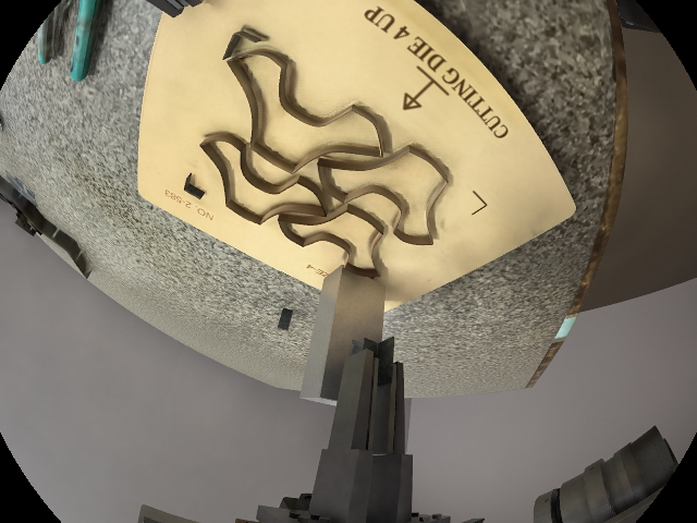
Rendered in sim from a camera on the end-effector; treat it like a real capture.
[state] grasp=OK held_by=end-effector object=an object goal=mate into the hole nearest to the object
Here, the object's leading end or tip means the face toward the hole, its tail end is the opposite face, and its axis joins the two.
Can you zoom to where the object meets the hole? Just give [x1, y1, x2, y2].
[290, 330, 400, 440]
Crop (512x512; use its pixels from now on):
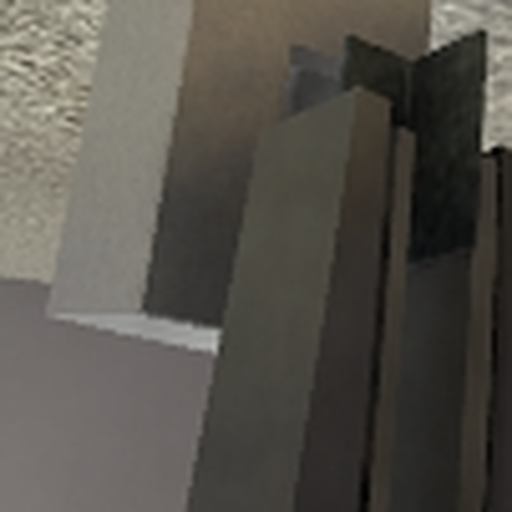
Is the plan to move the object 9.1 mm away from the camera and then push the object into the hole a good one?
No. Swing the object's tail end 5.5 degrees down in the image and 3.4 degrees toward the camera, pivoting on its leading end. Roll it 4.4 degrees counterclockwise, as seen from its tail end. Then make that move, and slide it straight in.
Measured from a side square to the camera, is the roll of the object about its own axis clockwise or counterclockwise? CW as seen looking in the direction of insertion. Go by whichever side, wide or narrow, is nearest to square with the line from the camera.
clockwise
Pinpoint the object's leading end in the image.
(369, 155)
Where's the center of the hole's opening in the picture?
(320, 165)
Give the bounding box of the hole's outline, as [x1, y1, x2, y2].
[260, 42, 374, 288]
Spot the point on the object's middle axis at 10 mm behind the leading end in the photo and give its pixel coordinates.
(434, 130)
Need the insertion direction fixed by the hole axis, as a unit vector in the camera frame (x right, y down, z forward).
[-0.56, 0.43, 0.71]
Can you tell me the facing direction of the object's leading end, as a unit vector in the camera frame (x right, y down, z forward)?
[-0.58, 0.51, 0.63]
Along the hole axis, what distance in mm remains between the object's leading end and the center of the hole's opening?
20.5 mm
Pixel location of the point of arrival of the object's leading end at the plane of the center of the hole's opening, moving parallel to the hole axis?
(258, 180)
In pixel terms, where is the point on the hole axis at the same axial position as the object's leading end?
(433, 138)
